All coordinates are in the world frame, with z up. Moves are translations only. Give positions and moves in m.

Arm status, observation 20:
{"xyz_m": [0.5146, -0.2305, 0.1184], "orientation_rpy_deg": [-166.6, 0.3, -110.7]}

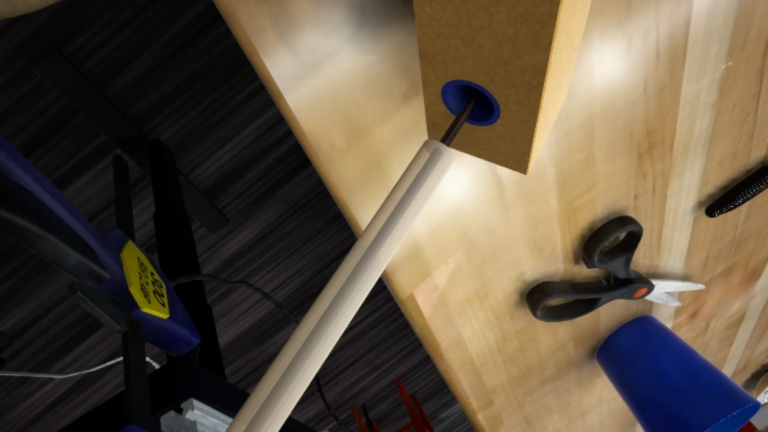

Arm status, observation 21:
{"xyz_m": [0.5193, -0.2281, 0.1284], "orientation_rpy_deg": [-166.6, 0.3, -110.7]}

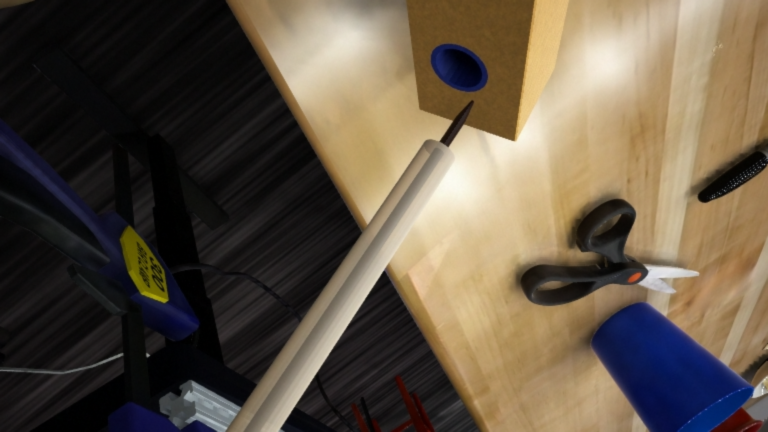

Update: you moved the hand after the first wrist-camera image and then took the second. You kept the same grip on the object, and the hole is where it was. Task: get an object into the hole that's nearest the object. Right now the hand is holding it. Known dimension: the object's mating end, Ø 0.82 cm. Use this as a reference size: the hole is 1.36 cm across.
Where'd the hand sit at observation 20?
[0.5146, -0.2305, 0.1184]
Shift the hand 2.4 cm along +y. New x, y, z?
[0.5193, -0.2041, 0.1284]
